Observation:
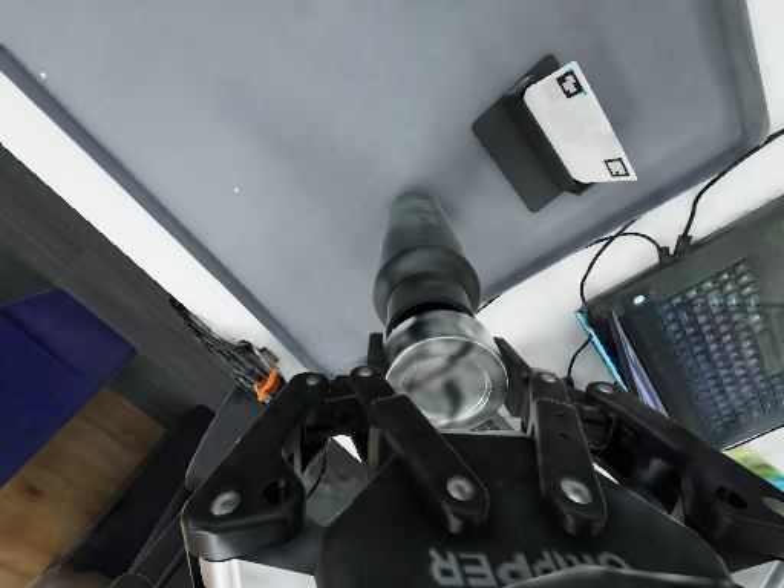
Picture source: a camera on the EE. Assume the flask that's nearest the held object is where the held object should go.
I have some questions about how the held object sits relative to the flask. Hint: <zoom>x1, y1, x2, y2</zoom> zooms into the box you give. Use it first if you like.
<zoom>340, 250, 530, 440</zoom>
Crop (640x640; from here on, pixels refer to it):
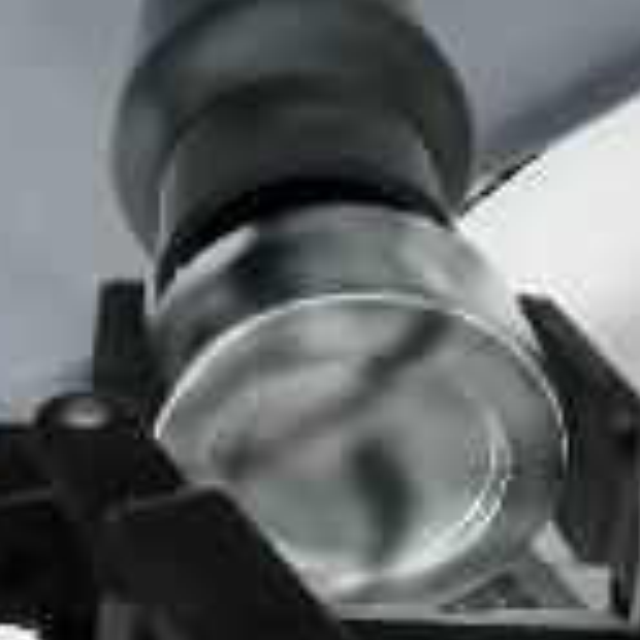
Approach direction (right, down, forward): [0.02, -0.45, 0.89]

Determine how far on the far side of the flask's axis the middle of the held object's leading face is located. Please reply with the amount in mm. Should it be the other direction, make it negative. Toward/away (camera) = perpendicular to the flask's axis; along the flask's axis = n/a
4.5

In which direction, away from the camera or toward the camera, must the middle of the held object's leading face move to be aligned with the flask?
Toward
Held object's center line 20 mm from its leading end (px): (352, 464)
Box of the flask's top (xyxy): [155, 157, 469, 417]

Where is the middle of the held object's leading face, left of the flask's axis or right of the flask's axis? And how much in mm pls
Right, 1.0 mm
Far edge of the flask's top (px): (331, 417)
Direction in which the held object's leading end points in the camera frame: [-0.02, -0.45, 0.89]
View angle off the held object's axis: 39°
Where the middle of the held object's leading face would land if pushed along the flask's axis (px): (321, 319)
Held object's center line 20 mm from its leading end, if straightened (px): (345, 465)
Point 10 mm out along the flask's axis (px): (317, 335)
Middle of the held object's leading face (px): (329, 369)
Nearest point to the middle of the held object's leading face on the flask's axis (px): (319, 346)
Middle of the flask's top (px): (311, 296)

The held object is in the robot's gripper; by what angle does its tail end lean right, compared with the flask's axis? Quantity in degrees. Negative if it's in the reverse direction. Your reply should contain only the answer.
3
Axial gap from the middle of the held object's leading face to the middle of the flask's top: 12.6 mm
